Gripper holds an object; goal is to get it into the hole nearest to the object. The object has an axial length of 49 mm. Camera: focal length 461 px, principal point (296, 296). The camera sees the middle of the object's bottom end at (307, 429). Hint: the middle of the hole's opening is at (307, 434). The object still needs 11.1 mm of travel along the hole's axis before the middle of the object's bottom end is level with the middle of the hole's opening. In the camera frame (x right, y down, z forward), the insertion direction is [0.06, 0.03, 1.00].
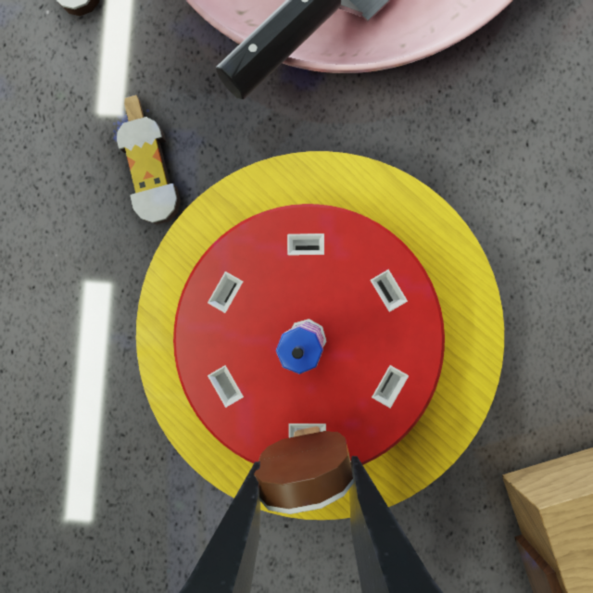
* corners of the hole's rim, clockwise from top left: (291, 426), (323, 426), (323, 442), (291, 442)
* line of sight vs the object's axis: 19°
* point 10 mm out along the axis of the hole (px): (306, 441)
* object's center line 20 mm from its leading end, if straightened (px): (305, 446)
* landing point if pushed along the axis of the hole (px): (308, 422)

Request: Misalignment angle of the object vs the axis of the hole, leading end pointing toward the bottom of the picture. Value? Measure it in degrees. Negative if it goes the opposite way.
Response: -5

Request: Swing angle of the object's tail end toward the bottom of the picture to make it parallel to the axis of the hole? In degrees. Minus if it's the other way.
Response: -5

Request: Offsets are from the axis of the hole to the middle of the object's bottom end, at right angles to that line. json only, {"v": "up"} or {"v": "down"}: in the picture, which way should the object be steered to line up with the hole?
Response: {"v": "down"}

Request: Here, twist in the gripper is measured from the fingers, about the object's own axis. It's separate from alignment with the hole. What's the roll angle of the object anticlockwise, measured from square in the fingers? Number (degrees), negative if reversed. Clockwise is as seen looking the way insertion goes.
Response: +13

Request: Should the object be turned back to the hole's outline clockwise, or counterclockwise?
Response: clockwise

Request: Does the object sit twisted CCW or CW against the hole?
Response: It sits twisted 12° CCW.

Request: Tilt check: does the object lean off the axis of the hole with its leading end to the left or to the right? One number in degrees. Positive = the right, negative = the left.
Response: 0
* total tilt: 5°
